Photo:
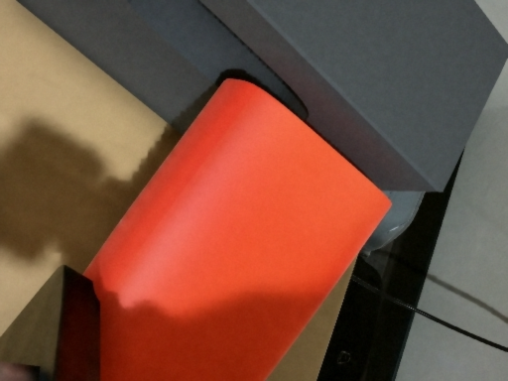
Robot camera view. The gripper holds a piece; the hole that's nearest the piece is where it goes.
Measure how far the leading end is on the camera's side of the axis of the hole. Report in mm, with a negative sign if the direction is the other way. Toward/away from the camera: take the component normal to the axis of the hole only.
0

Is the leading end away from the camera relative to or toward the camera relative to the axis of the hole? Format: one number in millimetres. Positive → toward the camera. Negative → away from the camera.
0

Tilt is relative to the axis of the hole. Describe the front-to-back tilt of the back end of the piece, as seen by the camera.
Leaning away from the camera

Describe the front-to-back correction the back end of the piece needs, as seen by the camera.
Leaning toward the camera

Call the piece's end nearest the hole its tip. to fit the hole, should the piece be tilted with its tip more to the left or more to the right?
left

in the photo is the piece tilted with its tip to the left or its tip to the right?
right

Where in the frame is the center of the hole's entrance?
(218, 56)

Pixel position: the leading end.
(311, 142)

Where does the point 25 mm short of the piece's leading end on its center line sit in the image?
(236, 246)

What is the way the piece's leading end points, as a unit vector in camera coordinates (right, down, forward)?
[0.59, -0.81, 0.07]

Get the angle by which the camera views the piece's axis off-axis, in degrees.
79

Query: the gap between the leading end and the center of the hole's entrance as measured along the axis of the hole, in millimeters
5

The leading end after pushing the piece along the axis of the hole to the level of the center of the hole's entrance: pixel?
(322, 123)
